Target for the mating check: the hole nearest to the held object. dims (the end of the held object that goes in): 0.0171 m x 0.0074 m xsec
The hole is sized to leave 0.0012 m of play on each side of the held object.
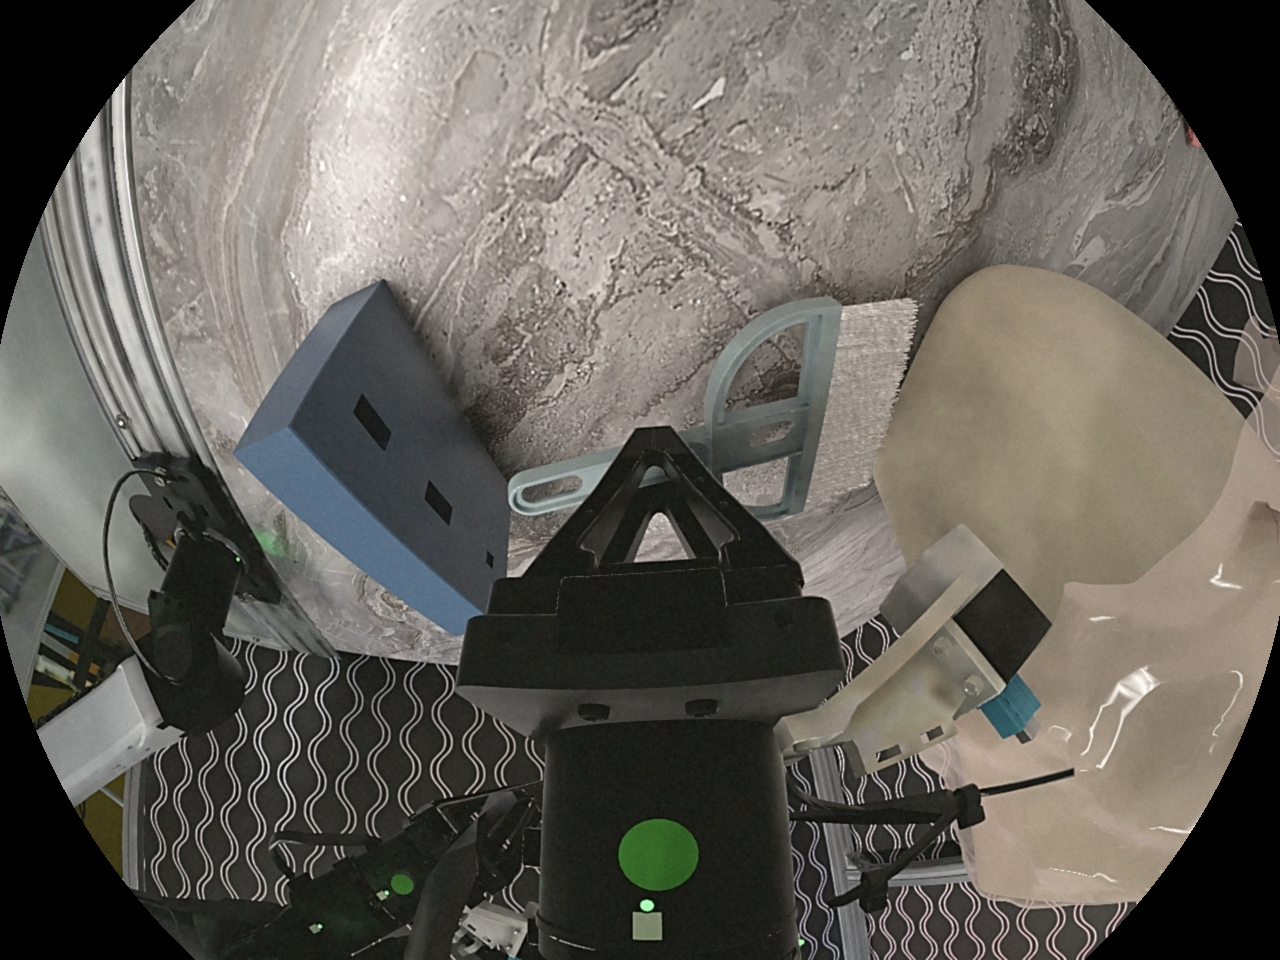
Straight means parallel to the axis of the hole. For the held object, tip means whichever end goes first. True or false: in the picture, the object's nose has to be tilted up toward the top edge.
True

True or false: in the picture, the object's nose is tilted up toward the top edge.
False

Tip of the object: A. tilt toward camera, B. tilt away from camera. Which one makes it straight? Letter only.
B

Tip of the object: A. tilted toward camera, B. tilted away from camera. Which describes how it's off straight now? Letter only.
A

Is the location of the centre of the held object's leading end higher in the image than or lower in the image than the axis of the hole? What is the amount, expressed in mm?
4.2 mm lower

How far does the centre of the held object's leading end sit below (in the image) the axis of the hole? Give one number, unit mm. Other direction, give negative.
4.2

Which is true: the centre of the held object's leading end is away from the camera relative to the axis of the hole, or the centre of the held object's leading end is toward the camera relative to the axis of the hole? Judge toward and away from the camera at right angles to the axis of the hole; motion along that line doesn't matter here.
toward

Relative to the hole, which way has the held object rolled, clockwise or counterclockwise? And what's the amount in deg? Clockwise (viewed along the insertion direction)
4° clockwise

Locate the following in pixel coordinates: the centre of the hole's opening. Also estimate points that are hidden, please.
(439, 503)

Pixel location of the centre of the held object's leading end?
(509, 498)

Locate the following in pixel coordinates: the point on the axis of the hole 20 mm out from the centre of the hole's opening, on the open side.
(482, 493)

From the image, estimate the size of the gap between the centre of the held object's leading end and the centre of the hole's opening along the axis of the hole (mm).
31.8

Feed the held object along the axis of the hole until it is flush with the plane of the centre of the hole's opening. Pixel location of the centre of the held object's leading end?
(437, 515)

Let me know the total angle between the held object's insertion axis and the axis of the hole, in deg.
8
